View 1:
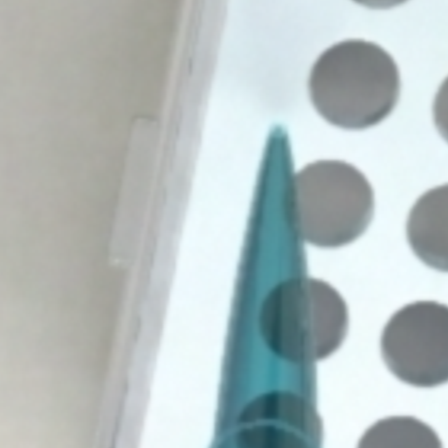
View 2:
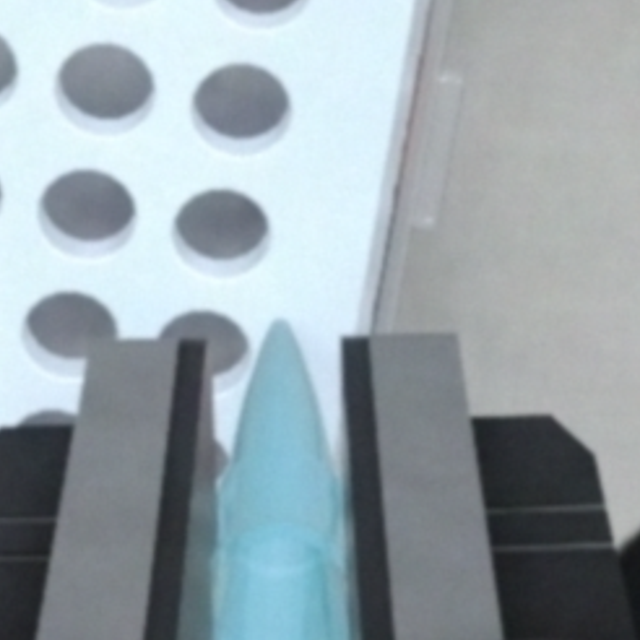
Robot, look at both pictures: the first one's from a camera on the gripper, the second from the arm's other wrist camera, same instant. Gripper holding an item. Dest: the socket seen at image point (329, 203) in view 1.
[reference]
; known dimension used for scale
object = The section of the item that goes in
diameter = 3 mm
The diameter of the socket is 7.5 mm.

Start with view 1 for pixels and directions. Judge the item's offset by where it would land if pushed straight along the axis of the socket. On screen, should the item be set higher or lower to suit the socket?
lower

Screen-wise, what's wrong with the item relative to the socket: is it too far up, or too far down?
It's too far up on the screen.

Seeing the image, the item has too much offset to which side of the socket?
The left

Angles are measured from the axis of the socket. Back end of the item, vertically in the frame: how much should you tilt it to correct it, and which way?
12°, up
